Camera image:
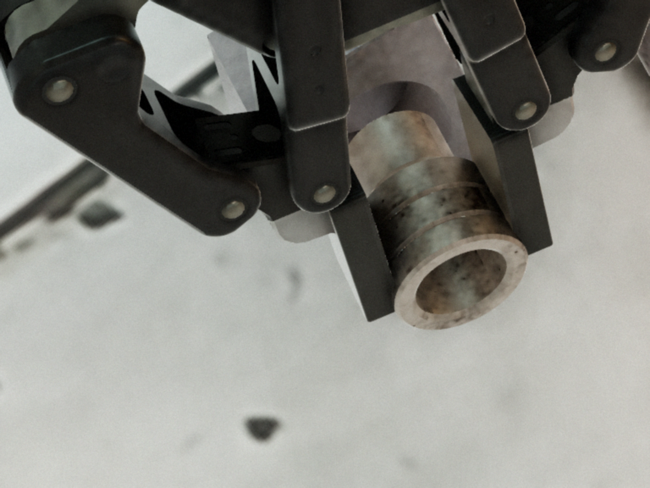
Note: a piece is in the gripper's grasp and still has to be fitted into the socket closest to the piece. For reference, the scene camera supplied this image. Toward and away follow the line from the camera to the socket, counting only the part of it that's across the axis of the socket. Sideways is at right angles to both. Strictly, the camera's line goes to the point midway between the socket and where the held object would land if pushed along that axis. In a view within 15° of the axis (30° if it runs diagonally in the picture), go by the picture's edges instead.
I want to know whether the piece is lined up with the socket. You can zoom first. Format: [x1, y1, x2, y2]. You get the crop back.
[240, 30, 590, 380]
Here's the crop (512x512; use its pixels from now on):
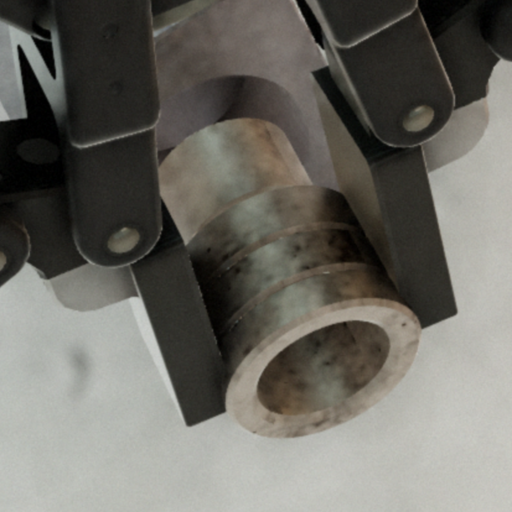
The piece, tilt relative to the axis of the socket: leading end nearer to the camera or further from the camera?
Nearer
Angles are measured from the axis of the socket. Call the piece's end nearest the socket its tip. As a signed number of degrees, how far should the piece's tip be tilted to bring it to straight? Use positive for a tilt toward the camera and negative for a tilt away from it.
-10.4°
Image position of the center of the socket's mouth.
(214, 160)
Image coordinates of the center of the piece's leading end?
(219, 168)
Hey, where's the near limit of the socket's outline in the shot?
(173, 94)
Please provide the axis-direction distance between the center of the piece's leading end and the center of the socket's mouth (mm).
2.6 mm
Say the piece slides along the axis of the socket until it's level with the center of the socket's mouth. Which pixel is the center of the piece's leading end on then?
(213, 158)
